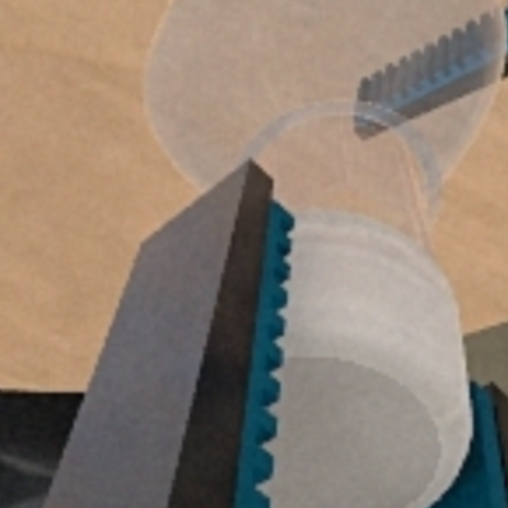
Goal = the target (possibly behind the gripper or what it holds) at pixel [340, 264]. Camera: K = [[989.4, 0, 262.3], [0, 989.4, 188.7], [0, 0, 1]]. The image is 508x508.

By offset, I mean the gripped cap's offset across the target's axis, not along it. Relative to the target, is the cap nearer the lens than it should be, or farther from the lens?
Nearer
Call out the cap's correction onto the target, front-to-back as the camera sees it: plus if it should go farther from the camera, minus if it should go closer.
+8 mm
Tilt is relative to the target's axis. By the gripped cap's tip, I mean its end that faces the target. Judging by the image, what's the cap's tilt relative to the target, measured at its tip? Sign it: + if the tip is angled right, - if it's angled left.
4°
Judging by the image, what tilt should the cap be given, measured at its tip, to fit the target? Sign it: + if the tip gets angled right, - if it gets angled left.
-4°
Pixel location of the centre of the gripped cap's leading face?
(317, 309)
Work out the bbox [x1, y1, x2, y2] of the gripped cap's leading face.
[186, 200, 450, 402]
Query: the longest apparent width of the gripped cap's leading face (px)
264
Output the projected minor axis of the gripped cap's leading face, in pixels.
201
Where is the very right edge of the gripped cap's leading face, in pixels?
(451, 305)
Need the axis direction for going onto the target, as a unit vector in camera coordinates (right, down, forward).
[0.01, -0.55, 0.84]
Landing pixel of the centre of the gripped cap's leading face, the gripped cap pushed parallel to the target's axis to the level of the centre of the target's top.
(312, 221)
